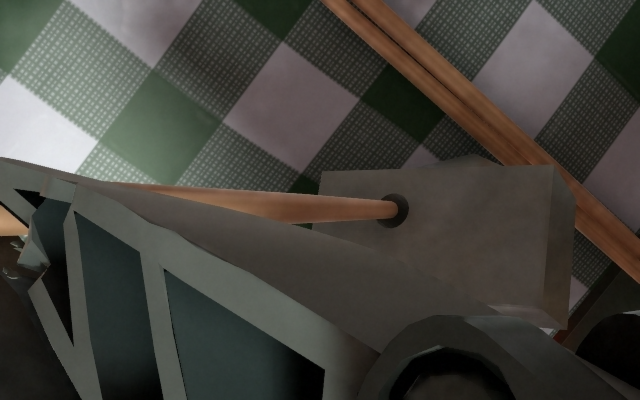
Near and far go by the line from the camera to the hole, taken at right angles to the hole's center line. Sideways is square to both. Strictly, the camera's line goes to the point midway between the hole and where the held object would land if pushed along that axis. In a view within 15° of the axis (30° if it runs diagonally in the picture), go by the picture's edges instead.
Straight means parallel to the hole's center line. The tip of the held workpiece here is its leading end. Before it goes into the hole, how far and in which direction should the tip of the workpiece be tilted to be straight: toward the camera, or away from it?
15° toward the camera
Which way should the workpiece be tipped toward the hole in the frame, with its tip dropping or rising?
dropping
